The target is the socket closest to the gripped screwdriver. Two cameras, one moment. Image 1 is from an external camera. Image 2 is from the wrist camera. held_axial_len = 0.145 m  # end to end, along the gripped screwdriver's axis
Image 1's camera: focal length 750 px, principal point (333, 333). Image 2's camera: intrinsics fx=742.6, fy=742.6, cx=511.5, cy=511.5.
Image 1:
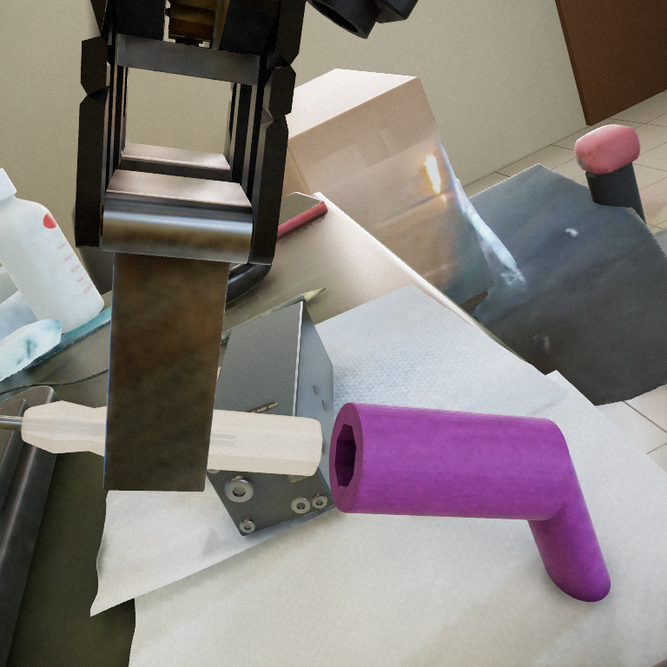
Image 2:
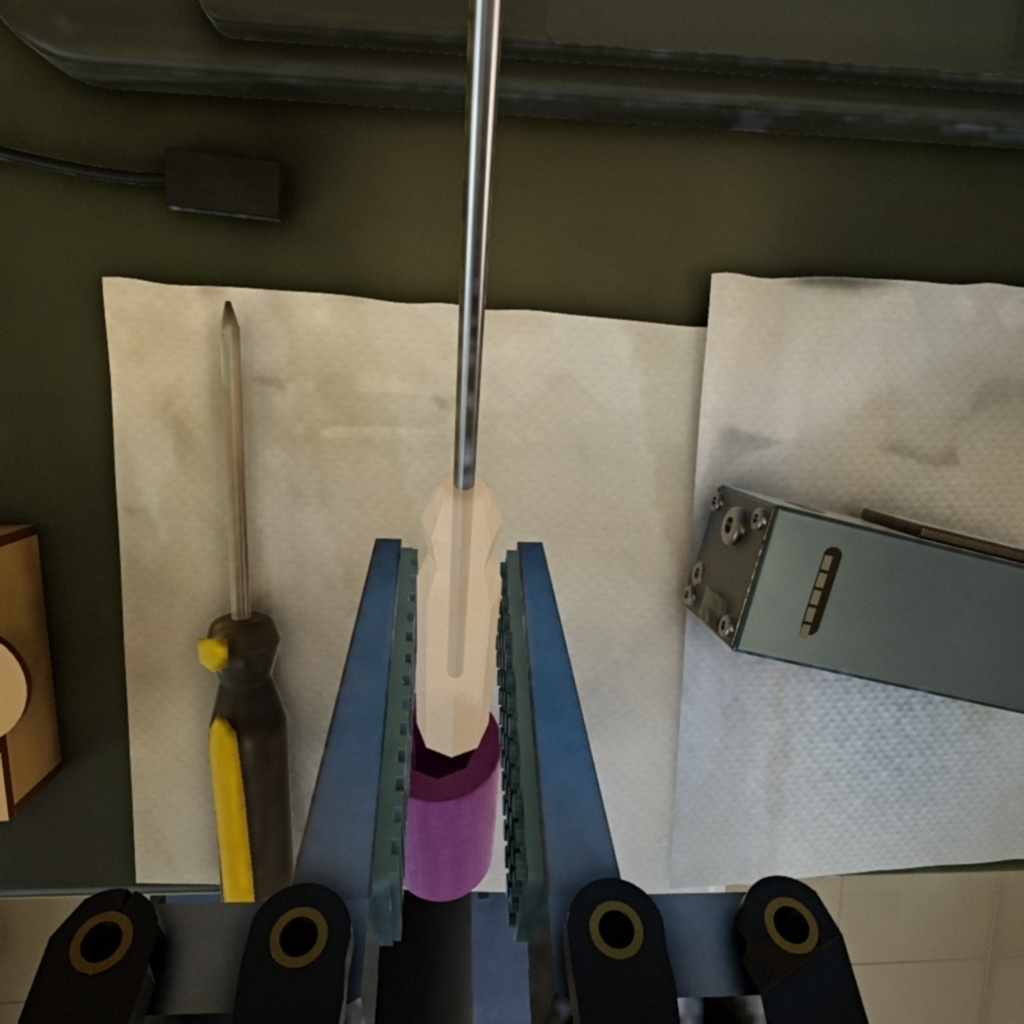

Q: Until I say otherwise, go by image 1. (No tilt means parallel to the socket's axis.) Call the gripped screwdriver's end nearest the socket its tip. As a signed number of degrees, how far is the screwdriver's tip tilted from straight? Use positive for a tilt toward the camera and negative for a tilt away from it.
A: +2°
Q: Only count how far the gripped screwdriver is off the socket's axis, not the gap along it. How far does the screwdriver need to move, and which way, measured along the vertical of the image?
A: 2.0 mm toward the bottom
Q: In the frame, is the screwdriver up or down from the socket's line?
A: It's up from the line in the frame.
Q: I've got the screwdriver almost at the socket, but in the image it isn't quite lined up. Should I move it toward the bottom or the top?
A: bottom
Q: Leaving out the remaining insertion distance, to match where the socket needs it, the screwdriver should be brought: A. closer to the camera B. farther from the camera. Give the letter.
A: A
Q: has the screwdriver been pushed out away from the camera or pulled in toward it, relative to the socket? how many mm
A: pushed out away from the camera, 2.5 mm
